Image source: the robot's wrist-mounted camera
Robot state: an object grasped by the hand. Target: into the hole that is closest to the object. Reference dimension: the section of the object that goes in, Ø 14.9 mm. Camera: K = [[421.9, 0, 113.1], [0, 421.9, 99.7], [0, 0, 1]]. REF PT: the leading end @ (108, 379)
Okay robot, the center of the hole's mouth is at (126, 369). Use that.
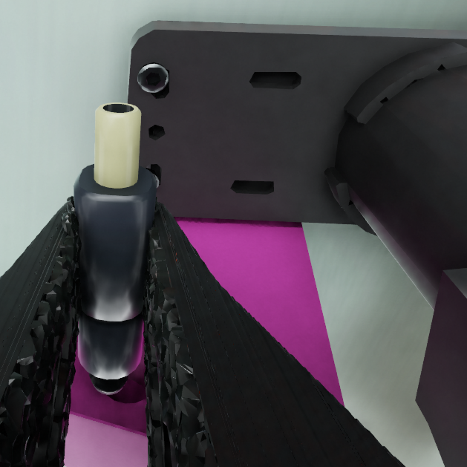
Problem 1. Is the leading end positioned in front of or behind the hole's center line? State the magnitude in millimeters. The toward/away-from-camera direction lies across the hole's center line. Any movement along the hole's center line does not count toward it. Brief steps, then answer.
Leading end at (108, 379), hole at (126, 369)
Gap along the axis ≈ 2.7 mm
Pushed straight in, it lands at (108, 386)
Its miss has a component of 18.9 px toward the viewer
Scale that way ≈ 4.15 px/mm
Offset = 18.9 / 4.15 = 4.6 mm
Final answer: in front, 4.6 mm
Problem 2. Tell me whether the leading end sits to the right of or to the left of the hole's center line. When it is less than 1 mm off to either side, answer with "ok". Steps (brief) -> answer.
Leading end at (108, 379), hole at (126, 369)
Gap along the axis ≈ 2.7 mm
Pushed straight in, it lands at (108, 386)
Its miss has a component of 17.2 px to the left
Scale that way ≈ 4.09 px/mm
Offset = 17.2 / 4.09 = 4.2 mm
Final answer: left
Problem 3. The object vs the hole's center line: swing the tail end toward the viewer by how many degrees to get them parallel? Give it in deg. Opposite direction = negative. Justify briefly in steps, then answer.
Leading end at (108, 379)
50 mm back along its center line: (115, 189)
If it were straight, that would be at (118, 213)
The difference has a component of 25.9 px away from the viewer
At about 3.26 px/mm, that's 25.9 / 3.26 = 7.9 mm
Its tail end leans asin(7.9 / 50) = 9° that way, so its leading end points toward the viewer
Final answer: 9
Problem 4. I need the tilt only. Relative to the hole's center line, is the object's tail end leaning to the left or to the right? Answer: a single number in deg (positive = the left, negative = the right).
1
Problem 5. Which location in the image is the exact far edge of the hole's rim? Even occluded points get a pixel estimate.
(128, 339)
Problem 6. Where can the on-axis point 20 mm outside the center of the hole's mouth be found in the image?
(131, 314)
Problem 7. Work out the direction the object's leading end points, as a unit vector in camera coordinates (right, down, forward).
[-0.03, 0.96, 0.27]
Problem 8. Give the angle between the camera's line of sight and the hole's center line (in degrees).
33°
